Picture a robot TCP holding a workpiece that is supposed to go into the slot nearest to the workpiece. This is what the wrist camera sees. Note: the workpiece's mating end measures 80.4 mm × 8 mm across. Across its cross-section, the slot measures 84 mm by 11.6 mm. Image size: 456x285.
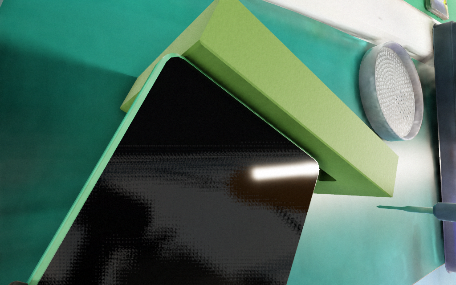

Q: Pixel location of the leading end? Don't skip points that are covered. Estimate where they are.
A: (254,115)
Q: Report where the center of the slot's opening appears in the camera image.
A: (274,142)
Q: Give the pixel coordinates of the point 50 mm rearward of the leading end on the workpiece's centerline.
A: (201,243)
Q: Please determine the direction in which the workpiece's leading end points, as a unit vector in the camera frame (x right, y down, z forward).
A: [0.37, -0.87, 0.33]
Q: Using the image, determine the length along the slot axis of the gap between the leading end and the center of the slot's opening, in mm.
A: 1.7 mm
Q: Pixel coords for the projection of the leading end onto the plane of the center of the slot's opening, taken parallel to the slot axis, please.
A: (255,111)
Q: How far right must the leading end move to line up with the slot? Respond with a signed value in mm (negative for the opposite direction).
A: +11.9
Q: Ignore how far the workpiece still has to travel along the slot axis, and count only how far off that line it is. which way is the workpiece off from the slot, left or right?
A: left
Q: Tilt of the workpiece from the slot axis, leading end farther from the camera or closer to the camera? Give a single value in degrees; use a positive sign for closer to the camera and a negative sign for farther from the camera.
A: +1
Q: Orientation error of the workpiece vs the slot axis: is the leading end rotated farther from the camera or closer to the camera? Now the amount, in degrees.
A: Closer, 1°
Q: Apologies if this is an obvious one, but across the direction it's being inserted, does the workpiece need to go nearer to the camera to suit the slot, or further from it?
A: further
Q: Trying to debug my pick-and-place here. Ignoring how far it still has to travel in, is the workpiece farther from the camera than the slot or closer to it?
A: Closer
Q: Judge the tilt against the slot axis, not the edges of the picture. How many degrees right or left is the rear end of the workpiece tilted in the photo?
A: 2° left.
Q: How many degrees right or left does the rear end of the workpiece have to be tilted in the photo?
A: 2° right.
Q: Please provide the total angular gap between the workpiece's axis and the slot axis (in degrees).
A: 2°
